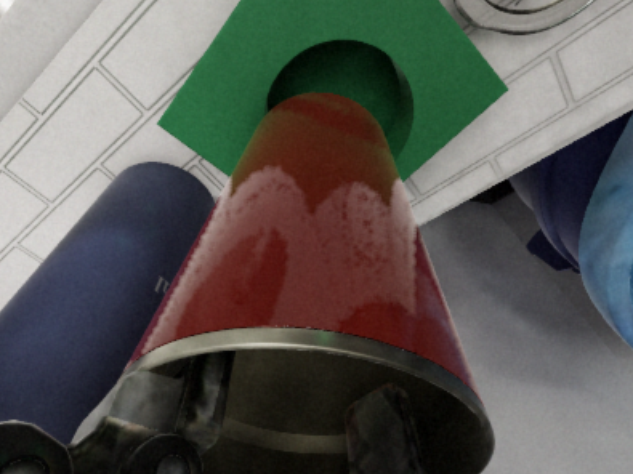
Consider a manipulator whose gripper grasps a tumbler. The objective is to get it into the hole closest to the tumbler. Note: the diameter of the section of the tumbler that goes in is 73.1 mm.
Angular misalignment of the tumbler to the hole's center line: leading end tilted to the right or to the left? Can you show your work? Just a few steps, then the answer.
Leading end at (318, 158)
50 mm back along its center line: (313, 217)
If it were straight, that would be at (324, 208)
The difference has a component of 12.3 px to the left
At about 2.43 px/mm, that's 12.3 / 2.43 = 5.1 mm
Its rear end leans asin(5.1 / 50) = 6° that way, so its leading end points to the right
Answer: Right

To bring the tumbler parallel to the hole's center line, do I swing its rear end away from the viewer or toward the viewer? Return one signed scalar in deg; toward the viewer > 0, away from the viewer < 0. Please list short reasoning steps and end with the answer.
Leading end at (318, 158)
50 mm back along its center line: (313, 217)
If it were straight, that would be at (324, 208)
The difference has a component of 7.1 px away from the viewer
At about 2.08 px/mm, that's 7.1 / 2.08 = 3.4 mm
Its rear end leans asin(3.4 / 50) = 4° that way, so its leading end points toward the viewer
Answer: 4

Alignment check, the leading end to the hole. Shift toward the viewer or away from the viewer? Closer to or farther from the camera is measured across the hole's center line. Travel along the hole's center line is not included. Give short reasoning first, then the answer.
Leading end at (318, 158), hole at (338, 122)
Gap along the axis ≈ 4.8 mm
Pushed straight in, it lands at (318, 155)
Its miss has a component of 27.6 px away from the viewer
Scale that way ≈ 1.87 px/mm
Offset = 27.6 / 1.87 = 14.8 mm
Answer: Toward
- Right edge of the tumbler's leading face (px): (386, 147)
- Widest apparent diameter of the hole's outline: 154 px
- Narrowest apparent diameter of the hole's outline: 144 px
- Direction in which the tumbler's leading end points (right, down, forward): [0.08, -0.64, 0.76]
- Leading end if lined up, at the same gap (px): (339, 125)
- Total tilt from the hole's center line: 7°
